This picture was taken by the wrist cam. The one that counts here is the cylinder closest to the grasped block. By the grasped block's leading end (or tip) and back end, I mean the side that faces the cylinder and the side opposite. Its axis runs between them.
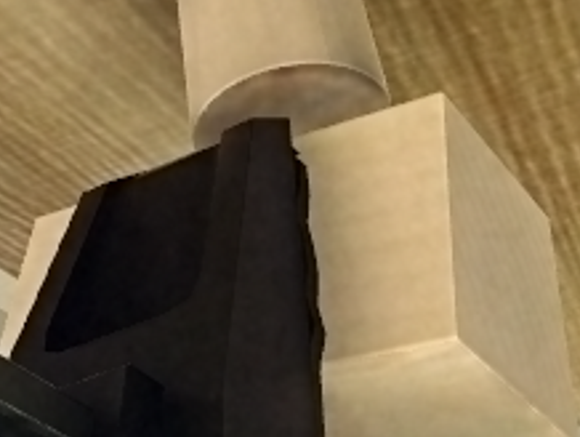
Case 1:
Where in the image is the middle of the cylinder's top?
[293, 129]
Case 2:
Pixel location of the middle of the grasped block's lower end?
[286, 216]
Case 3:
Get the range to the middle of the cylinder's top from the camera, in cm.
14.1 cm
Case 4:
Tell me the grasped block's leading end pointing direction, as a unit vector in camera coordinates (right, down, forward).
[0.05, -0.71, 0.71]
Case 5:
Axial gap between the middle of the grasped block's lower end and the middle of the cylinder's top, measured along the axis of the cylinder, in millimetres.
14.0 mm
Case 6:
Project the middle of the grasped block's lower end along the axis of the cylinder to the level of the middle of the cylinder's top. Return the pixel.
[271, 130]
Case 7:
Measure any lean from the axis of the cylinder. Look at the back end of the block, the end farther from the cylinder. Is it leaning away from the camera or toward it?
Toward it
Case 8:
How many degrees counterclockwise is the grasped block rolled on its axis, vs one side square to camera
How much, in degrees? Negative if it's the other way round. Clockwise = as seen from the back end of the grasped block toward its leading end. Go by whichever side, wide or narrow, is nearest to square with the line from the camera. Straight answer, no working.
36
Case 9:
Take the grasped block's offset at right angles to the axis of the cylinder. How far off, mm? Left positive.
3.2 mm
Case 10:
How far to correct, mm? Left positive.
-3.2 mm
